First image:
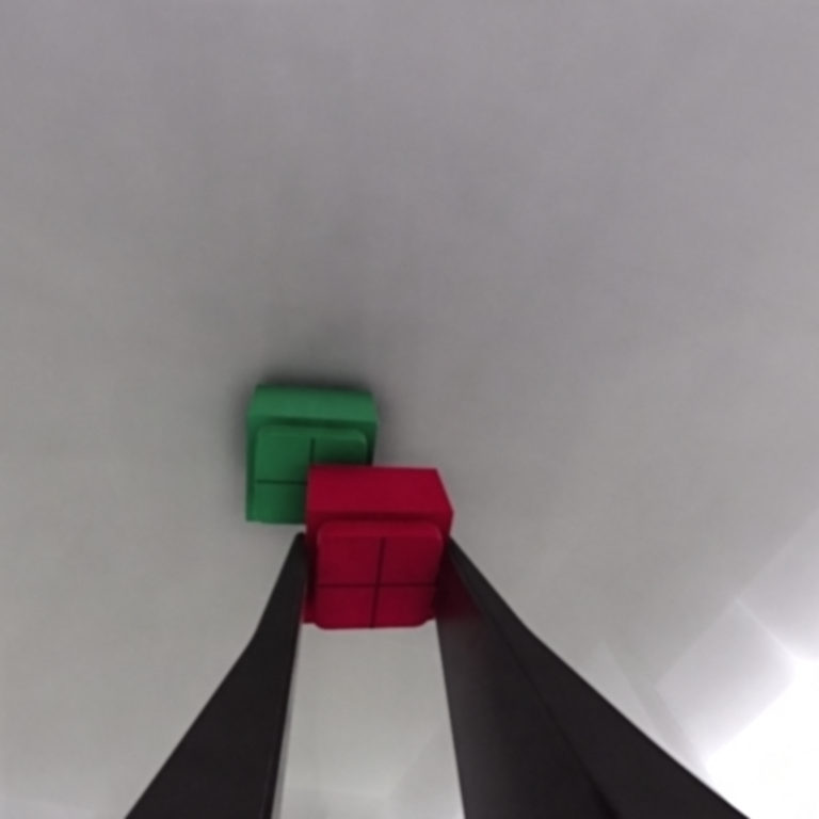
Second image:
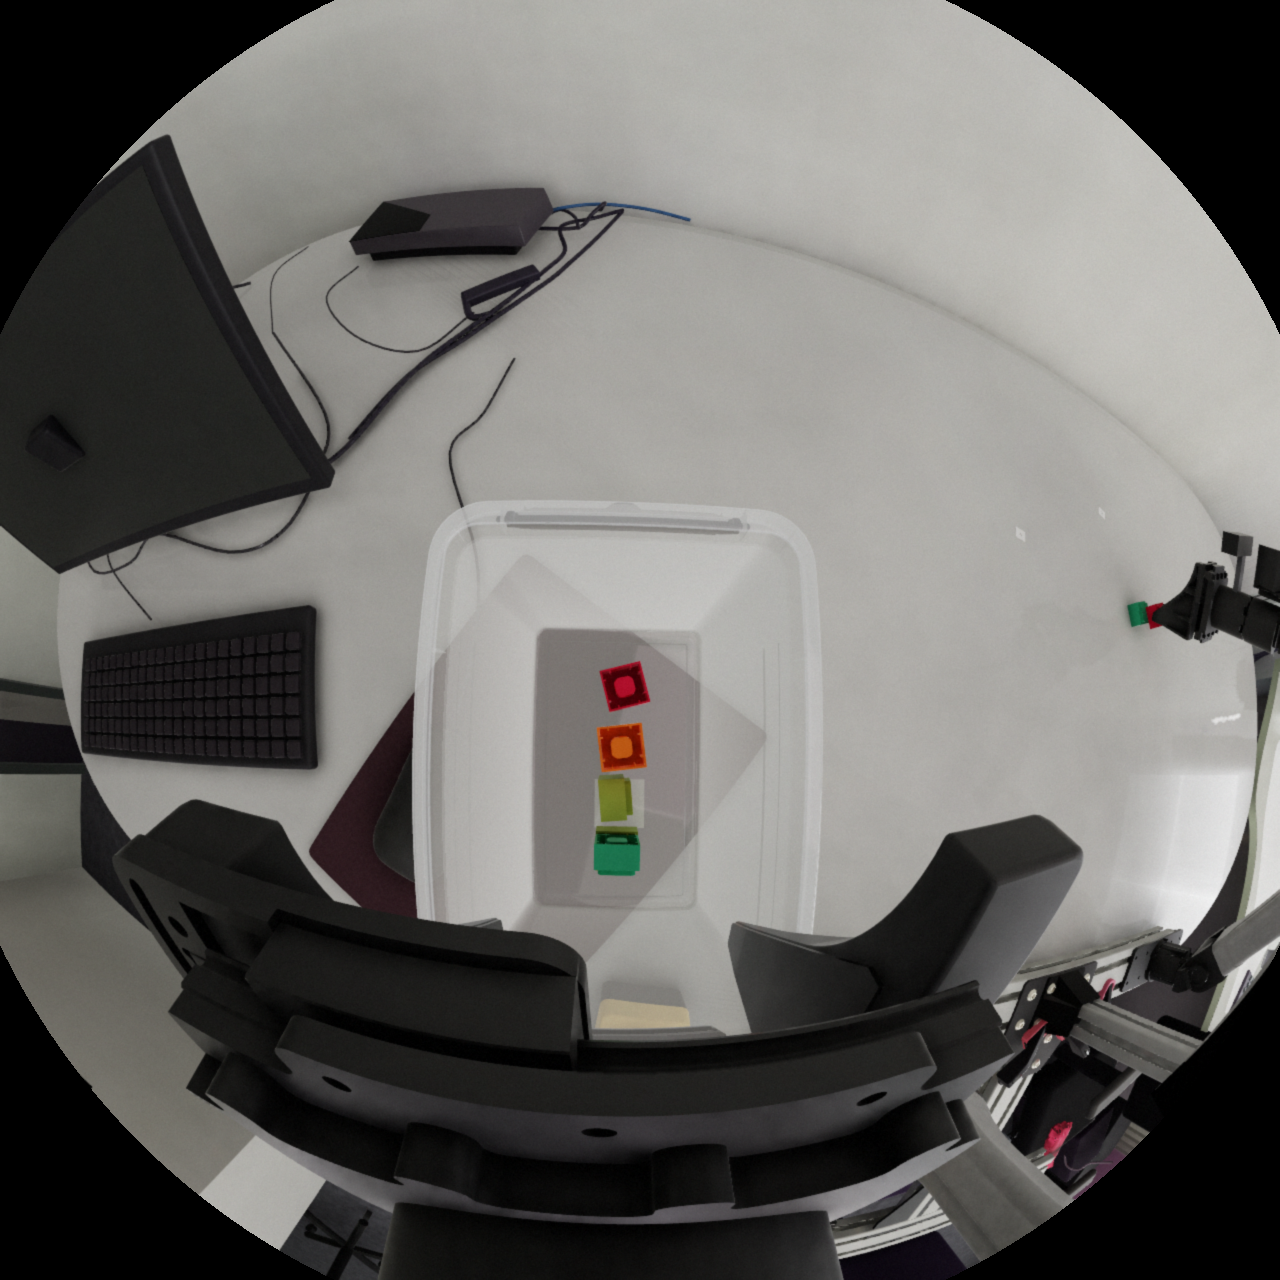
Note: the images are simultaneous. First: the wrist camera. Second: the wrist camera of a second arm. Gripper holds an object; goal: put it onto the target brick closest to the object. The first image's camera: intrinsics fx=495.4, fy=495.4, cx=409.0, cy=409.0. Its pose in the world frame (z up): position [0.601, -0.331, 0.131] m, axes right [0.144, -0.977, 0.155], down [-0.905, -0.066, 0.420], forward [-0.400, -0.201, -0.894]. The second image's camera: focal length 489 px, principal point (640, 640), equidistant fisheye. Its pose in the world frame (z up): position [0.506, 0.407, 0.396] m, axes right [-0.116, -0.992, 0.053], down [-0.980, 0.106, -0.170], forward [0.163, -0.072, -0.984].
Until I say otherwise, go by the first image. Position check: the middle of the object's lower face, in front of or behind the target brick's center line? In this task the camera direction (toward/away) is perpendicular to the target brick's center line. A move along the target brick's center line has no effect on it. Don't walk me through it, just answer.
Behind

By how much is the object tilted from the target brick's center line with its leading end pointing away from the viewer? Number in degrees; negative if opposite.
+1

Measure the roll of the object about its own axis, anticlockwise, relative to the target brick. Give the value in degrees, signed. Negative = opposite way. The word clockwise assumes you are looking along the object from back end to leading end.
+1

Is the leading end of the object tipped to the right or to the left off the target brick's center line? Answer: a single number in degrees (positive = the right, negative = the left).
0
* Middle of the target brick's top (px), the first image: (309, 483)
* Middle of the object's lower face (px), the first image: (369, 519)
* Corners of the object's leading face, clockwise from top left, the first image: (309, 463), (437, 467), (420, 567), (304, 567)
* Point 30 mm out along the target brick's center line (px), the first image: (305, 568)
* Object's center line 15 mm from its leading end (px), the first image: (373, 557)
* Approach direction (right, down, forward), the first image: [-0.16, -0.42, 0.89]
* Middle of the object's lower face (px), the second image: (1151, 617)
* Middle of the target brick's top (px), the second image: (1145, 611)
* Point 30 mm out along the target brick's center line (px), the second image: (1161, 607)
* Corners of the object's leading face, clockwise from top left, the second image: (1145, 607), (1153, 605), (1158, 626), (1150, 629)
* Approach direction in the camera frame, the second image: [-0.05, 0.17, 0.98]
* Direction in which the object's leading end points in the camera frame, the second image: [-0.04, 0.19, 0.98]
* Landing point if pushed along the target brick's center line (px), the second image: (1151, 617)
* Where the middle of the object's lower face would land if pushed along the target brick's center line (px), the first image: (368, 515)
